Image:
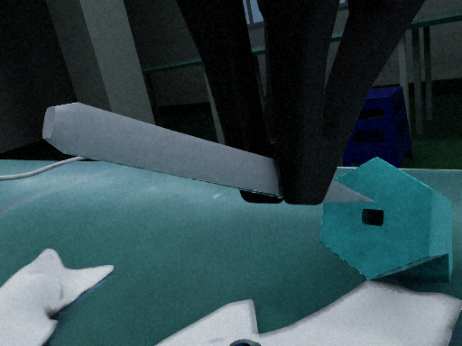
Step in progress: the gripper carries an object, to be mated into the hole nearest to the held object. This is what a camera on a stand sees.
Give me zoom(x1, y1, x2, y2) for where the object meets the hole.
zoom(300, 150, 400, 250)
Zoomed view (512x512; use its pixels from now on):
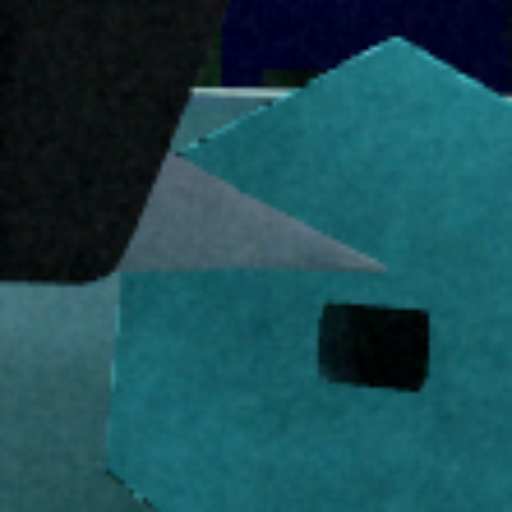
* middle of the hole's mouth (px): (372, 346)
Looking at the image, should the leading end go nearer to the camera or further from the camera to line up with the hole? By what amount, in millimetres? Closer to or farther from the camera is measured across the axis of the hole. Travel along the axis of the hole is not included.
further, 0.4 mm
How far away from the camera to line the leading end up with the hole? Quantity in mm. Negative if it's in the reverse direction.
0.4
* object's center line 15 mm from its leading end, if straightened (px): (269, 246)
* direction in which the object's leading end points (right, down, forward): [0.61, 0.14, 0.78]
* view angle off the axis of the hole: 16°
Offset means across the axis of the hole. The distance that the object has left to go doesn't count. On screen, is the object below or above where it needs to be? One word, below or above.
above
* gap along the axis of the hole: 12.5 mm
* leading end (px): (341, 266)
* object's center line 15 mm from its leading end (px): (259, 246)
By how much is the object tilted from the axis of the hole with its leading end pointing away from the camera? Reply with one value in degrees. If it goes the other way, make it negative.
-3
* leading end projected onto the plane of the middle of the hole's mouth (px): (392, 280)
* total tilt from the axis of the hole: 3°
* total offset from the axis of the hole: 5.1 mm
